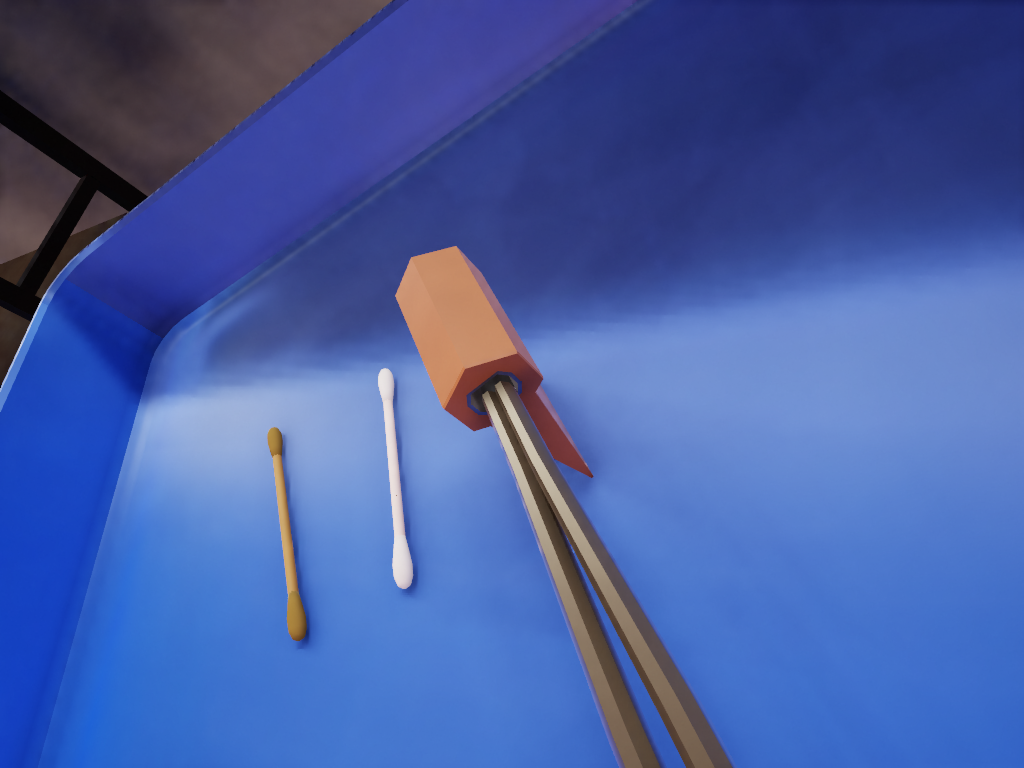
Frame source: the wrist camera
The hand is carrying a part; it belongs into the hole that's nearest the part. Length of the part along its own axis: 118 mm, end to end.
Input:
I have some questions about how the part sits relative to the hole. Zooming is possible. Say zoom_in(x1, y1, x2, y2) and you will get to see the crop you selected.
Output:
zoom_in(420, 350, 610, 540)
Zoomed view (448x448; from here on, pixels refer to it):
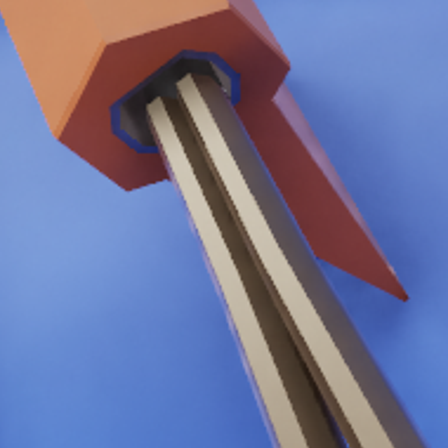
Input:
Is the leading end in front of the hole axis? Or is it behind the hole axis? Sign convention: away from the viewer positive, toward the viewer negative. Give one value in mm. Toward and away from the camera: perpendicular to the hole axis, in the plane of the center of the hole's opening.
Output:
0
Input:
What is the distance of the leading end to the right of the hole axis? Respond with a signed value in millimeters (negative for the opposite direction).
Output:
1
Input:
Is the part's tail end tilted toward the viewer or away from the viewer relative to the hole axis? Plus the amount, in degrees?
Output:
toward, 4.0°
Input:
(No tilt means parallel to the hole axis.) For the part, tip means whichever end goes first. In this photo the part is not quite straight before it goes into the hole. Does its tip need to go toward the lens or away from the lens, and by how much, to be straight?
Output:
Toward the lens, 4.0°
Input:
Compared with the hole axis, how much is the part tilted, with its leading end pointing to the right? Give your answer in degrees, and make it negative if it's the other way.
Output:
1.3
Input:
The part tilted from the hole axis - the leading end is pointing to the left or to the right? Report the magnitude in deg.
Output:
right, 1.3°
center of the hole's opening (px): (176,103)
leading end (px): (185,105)
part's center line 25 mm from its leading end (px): (305,358)
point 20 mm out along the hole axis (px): (278,305)
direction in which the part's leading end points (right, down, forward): [-0.31, -0.62, 0.72]
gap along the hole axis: 1 mm
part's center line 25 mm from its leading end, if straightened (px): (320,368)
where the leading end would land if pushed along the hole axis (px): (181,97)
